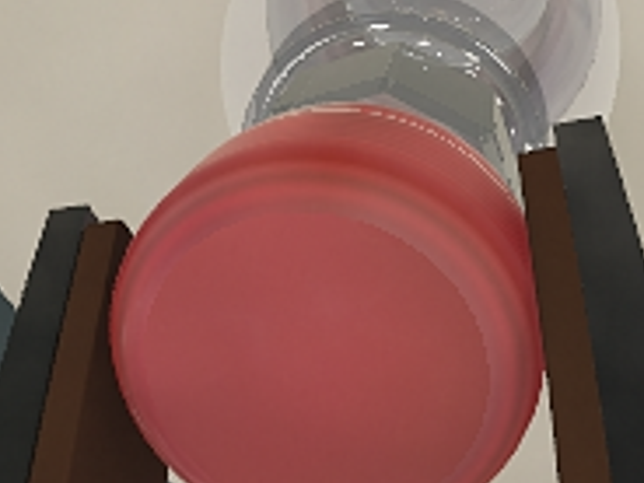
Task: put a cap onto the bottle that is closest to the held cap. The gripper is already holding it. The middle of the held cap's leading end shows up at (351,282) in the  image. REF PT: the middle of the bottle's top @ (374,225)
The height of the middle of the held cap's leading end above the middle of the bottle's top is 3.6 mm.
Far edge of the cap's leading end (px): (305,431)
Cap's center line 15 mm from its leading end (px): (319,358)
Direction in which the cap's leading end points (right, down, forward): [0.19, -0.12, 0.97]
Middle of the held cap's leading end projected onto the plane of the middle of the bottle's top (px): (357,264)
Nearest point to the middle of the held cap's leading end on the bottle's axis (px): (369,242)
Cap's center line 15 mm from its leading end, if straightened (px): (322,375)
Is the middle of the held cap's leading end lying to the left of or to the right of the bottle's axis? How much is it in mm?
Left, 0.4 mm
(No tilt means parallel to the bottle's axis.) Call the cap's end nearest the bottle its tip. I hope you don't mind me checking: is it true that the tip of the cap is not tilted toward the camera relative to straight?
Yes
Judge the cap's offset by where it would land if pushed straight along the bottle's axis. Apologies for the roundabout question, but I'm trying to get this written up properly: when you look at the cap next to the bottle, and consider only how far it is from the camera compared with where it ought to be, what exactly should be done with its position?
Move it closer to the camera
